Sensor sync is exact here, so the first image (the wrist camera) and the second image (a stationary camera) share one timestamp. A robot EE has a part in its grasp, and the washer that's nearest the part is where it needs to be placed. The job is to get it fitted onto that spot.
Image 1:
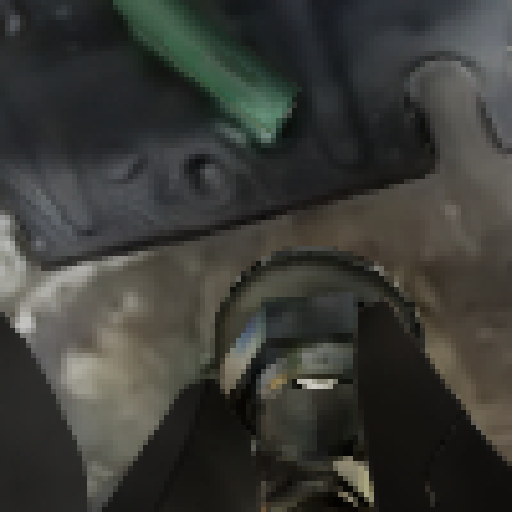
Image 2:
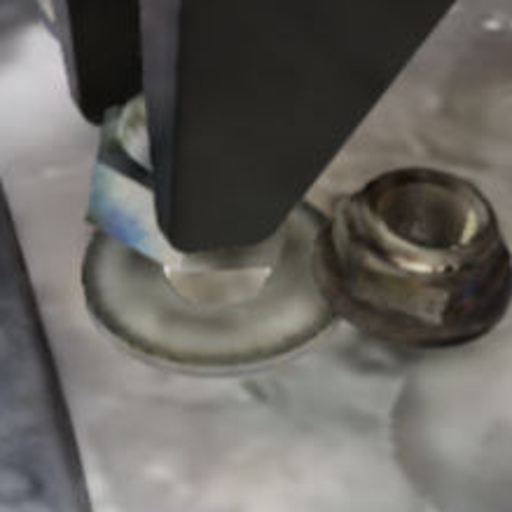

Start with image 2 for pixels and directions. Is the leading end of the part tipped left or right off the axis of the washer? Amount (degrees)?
left, 15 degrees
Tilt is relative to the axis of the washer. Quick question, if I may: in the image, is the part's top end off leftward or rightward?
It is off 15° rightward.
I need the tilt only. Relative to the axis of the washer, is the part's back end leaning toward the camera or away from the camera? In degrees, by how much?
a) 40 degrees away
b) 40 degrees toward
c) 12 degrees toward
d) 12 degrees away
d
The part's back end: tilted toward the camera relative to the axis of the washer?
no
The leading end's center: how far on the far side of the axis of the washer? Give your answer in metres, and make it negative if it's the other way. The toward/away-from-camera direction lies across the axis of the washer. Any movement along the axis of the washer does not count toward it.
0.0006
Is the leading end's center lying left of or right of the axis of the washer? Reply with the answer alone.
left
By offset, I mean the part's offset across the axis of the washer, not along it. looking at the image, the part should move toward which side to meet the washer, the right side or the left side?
the right side
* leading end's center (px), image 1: (312, 355)
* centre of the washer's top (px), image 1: (317, 352)
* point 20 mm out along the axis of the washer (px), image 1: (291, 443)
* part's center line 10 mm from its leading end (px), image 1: (317, 417)
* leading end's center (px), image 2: (183, 216)
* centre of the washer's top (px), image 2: (217, 266)
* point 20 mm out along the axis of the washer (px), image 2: (213, 108)
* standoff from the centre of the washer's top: 0.0063 m
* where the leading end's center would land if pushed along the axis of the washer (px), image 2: (185, 263)
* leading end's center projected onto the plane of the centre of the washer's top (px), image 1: (319, 329)
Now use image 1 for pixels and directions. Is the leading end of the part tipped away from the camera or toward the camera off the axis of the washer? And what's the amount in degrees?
toward, 11 degrees
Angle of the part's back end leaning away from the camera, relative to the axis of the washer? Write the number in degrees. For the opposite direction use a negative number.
11
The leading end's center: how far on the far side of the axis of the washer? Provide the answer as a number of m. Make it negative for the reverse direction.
-0.0034
